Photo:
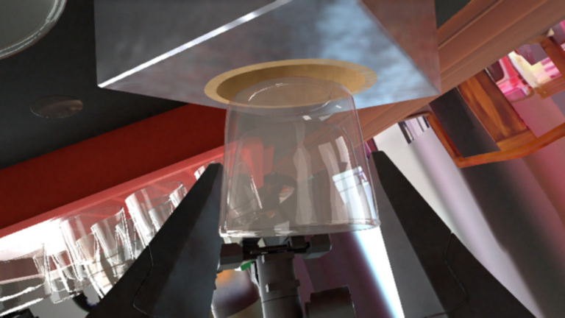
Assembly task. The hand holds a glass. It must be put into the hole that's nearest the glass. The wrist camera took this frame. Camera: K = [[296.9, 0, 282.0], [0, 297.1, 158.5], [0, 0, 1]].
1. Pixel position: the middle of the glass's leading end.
(291, 99)
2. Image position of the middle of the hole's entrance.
(290, 90)
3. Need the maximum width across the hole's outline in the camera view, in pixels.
149 px
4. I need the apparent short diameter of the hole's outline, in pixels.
40 px
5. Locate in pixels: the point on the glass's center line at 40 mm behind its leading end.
(296, 207)
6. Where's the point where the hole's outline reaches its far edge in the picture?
(291, 105)
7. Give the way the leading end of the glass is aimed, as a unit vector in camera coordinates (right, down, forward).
[-0.04, -0.98, 0.19]
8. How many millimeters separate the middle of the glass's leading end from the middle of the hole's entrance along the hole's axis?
4.2 mm
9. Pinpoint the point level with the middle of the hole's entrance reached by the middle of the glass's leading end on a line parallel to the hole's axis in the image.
(290, 88)
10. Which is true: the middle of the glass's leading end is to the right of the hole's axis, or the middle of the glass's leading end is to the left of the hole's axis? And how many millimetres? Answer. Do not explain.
Right, 0.1 mm
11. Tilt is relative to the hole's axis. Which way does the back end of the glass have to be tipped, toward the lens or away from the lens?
Away from the lens
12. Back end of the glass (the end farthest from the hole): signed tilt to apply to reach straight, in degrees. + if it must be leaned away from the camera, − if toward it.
9°
